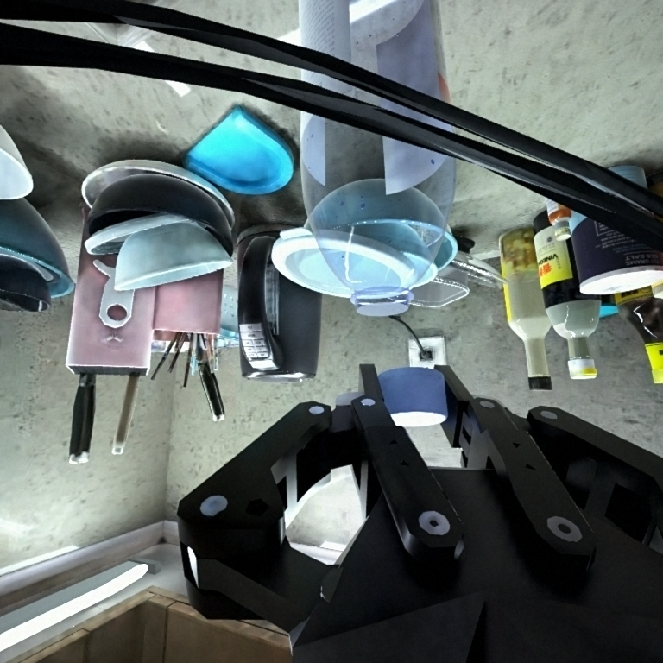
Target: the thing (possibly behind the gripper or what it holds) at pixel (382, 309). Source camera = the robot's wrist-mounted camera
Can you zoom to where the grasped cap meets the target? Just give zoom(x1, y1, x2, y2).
zoom(340, 230, 540, 430)
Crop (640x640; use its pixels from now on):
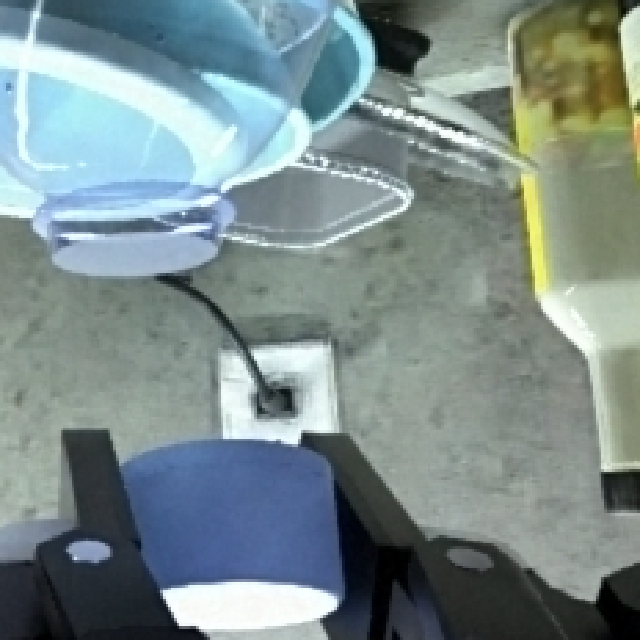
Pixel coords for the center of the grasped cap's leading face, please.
(219, 475)
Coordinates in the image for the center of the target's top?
(134, 256)
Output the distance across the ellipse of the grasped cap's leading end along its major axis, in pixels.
218
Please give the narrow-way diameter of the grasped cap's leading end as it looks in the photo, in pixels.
70
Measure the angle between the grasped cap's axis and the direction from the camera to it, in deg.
71
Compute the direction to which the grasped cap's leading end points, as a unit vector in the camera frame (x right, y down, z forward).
[0.02, -0.89, 0.45]
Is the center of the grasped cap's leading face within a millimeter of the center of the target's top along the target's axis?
no
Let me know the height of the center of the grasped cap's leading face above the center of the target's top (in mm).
33
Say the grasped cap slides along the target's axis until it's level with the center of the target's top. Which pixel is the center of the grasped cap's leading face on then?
(206, 247)
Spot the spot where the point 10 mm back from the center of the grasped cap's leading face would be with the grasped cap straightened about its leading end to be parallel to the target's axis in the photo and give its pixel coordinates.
(224, 547)
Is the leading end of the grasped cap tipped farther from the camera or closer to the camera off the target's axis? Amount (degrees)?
15° farther
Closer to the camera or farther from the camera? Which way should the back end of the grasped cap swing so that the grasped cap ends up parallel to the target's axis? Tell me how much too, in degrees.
15° farther
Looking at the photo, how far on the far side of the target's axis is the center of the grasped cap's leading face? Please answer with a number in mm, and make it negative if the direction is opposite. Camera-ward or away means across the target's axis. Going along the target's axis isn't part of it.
-2
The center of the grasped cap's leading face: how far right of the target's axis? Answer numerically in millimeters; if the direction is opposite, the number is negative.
11
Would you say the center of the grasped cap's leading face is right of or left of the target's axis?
right
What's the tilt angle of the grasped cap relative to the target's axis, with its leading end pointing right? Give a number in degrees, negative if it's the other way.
-1
